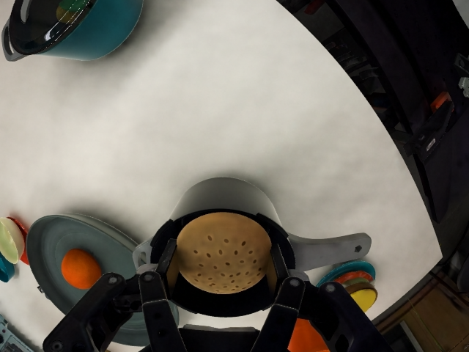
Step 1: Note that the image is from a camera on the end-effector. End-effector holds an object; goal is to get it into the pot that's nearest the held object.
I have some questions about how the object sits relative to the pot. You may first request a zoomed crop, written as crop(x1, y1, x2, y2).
crop(90, 40, 370, 320)
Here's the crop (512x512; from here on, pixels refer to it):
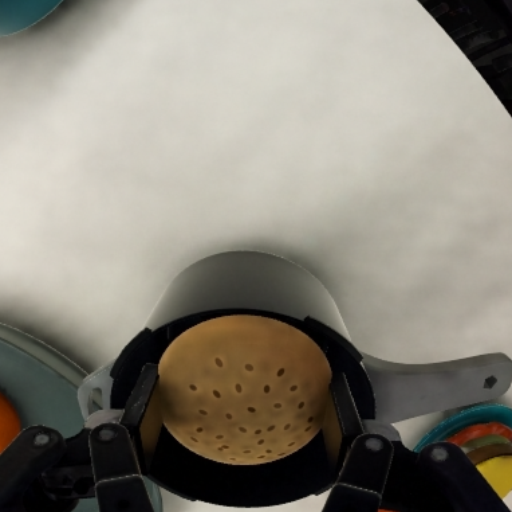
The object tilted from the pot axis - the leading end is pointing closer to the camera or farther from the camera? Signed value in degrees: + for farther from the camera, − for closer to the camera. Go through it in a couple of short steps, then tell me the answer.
Leading end at (243, 388)
20 mm back along its center line: (240, 426)
If it were straight, that would be at (241, 423)
The difference has a component of 3.6 px farther from the camera
At about 2.13 px/mm, that's 3.6 / 2.13 = 1.7 mm
Its tail end leans asin(1.7 / 20) = 5° that way, so its leading end points closer to the camera
Answer: -5
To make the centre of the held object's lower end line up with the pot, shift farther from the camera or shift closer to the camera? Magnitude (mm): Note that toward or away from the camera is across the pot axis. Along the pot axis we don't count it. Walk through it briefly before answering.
Leading end at (243, 388), pot at (241, 428)
Gap along the axis ≈ 4.3 mm
Pushed straight in, it lands at (244, 382)
Its miss has a component of 46.2 px closer to the camera
Scale that way ≈ 1.88 px/mm
Offset = 46.2 / 1.88 = 24.6 mm
Answer: 24.6 mm farther
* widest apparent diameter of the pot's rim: 258 px
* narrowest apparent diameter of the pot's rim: 192 px
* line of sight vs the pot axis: 43°
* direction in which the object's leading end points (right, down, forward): [0.02, -0.38, 0.92]
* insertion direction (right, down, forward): [0.00, -0.30, 0.95]
